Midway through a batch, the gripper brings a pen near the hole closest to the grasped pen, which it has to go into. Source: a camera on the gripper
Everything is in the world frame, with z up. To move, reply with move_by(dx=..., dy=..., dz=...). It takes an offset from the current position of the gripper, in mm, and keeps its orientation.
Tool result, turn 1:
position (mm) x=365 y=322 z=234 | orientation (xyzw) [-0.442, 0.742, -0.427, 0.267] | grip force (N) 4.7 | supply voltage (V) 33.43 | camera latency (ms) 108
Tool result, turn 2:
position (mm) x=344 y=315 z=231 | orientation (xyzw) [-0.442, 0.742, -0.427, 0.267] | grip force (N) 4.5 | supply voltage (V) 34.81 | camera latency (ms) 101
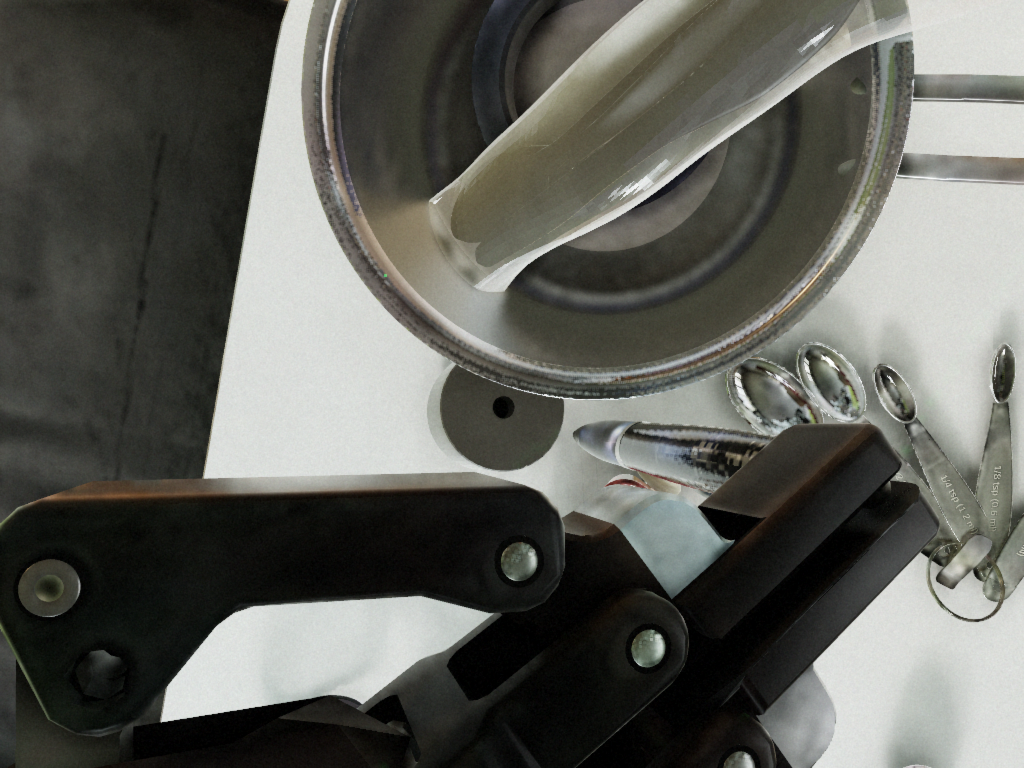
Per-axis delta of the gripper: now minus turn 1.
x=-21 y=-7 z=-3
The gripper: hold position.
move_by(dx=0, dy=0, dz=0)
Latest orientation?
[-0.442, 0.742, -0.427, 0.267]
